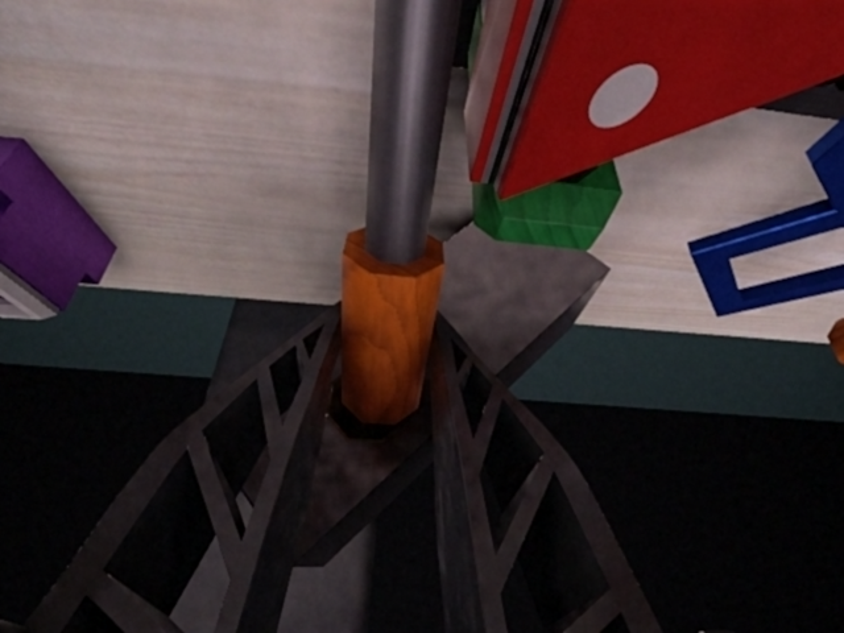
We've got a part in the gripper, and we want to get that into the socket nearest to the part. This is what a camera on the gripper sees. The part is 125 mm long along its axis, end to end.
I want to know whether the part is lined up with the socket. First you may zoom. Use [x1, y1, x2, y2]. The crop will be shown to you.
[210, 100, 620, 510]
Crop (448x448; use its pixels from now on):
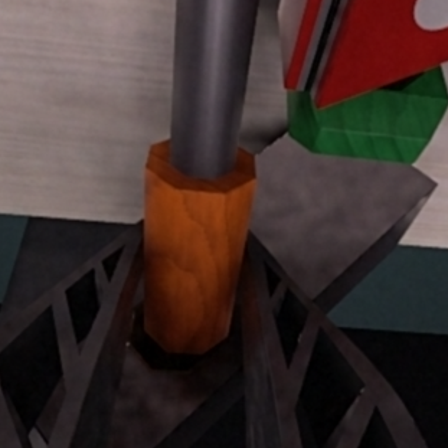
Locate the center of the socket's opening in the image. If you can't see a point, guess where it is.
(174, 328)
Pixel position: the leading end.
(187, 320)
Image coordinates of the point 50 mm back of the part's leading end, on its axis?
(208, 92)
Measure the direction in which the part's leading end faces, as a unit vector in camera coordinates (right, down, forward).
[-0.12, 0.76, 0.64]
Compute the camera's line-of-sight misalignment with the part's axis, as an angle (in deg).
39 deg
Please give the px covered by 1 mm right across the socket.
4.7
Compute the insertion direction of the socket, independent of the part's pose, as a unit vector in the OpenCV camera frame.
[-0.03, 0.50, 0.86]
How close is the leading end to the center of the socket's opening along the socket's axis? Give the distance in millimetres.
4.0 mm
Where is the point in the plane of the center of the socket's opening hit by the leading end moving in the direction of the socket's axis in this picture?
(188, 326)
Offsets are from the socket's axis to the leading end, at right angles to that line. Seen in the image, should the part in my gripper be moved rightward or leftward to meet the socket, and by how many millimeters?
Leftward, 3.0 mm
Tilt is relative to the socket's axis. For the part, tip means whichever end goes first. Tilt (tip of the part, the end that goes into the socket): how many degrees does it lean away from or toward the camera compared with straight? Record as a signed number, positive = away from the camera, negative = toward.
-18°
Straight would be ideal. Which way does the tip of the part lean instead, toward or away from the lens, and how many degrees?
Toward the lens, 18°
